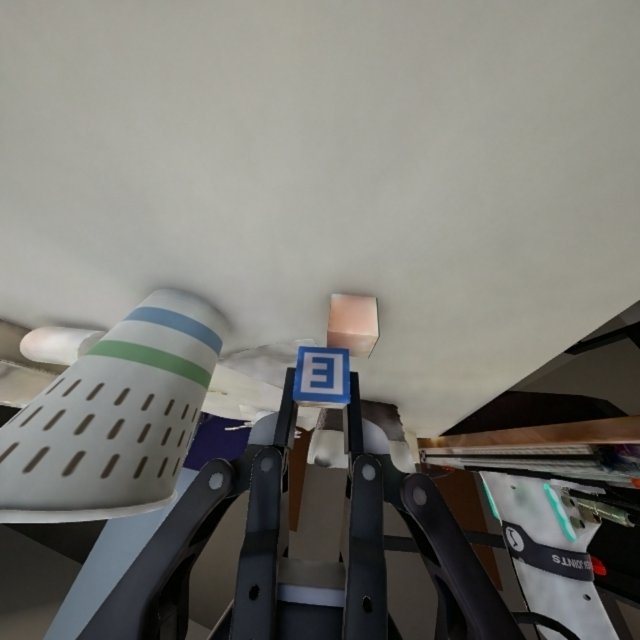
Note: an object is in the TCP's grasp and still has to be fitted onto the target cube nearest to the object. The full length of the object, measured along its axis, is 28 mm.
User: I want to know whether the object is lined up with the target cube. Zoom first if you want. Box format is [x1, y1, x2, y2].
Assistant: [270, 280, 440, 450]
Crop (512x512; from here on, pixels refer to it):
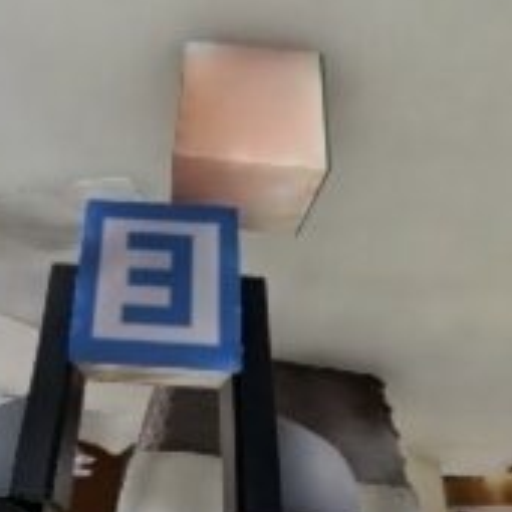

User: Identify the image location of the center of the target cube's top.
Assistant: x=241, y=199

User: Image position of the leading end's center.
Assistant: x=161, y=227

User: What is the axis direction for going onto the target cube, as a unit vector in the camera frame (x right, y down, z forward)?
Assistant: [0.12, -0.81, 0.58]

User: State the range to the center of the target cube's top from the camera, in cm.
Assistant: 11.7 cm

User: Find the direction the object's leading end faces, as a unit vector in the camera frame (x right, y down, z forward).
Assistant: [0.06, -0.86, 0.50]

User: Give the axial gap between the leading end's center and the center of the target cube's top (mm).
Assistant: 4.3 mm

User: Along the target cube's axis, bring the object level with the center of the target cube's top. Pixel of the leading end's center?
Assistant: x=163, y=209

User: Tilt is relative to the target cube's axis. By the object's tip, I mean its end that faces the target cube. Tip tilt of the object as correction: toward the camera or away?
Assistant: As correction, the tip should be tilted 6° away from the camera.

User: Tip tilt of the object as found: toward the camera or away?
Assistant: As found, the tip is tilted 6° toward the camera.

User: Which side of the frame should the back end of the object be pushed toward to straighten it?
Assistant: Left

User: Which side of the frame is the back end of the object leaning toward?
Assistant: Right

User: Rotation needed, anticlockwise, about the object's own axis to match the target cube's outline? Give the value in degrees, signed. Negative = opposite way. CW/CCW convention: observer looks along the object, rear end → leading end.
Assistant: 0

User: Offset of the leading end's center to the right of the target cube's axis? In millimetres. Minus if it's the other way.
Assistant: -15.6

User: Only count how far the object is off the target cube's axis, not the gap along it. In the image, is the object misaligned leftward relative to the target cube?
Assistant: Yes

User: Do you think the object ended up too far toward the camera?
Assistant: No
